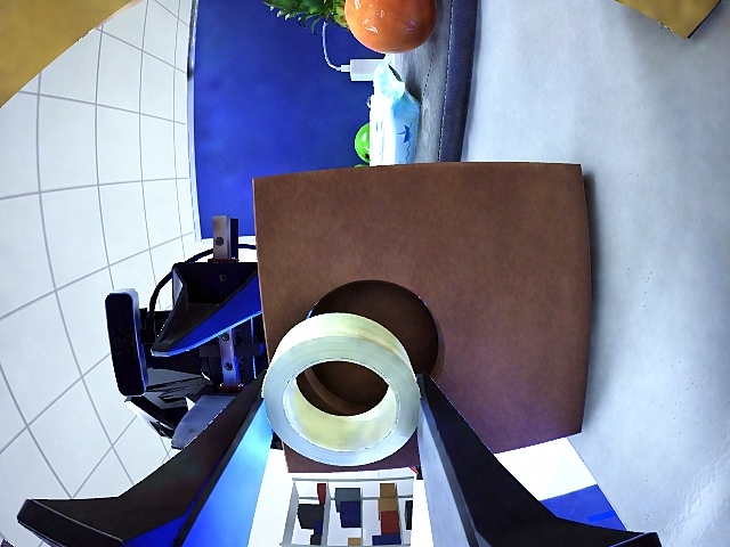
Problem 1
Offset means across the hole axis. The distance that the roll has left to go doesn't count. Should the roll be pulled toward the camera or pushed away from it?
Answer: pulled

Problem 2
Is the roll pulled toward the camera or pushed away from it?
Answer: pushed

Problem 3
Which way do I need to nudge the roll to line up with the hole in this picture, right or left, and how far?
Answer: Right, 9.5 mm

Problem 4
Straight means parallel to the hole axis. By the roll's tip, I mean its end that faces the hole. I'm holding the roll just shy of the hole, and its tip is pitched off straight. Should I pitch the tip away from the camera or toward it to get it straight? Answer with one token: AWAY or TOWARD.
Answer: AWAY
